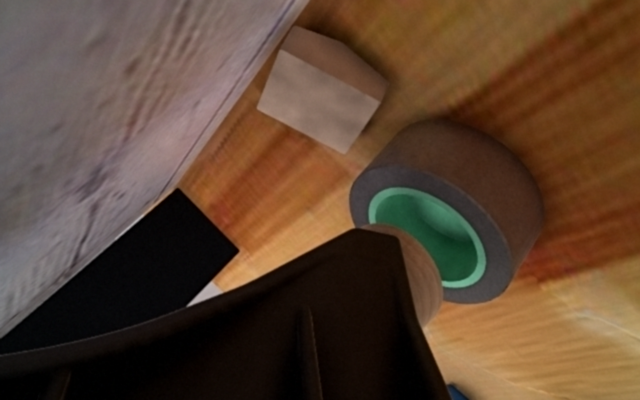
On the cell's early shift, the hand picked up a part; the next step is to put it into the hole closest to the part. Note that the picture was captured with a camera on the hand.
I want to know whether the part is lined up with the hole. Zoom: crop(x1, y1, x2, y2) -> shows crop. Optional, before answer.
crop(290, 140, 530, 380)
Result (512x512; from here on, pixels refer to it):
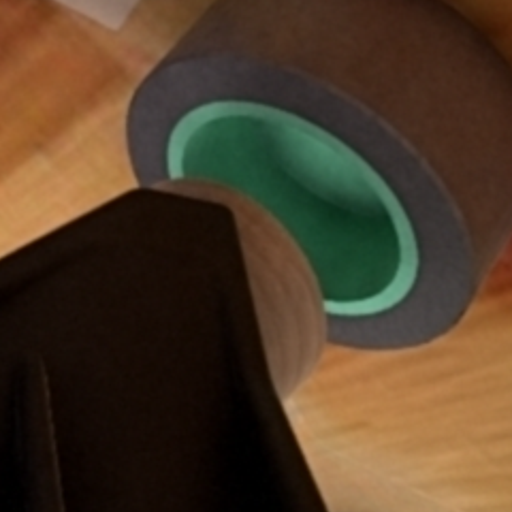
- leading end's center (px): [220, 288]
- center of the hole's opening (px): [286, 212]
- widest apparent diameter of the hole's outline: 249 px
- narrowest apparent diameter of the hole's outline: 143 px
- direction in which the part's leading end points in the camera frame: [0.65, -0.38, 0.66]
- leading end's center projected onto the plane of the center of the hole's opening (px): [289, 196]

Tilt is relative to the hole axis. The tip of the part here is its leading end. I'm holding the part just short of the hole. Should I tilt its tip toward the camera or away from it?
Toward the camera.

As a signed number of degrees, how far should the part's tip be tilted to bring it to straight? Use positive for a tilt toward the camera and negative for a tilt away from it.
+13°

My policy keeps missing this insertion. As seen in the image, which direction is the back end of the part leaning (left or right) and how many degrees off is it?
Left, 10 degrees

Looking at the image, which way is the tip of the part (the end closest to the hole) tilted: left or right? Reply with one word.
right

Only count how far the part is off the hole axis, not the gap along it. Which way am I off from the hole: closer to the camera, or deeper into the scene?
Closer to the camera.
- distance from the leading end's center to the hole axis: 4 mm
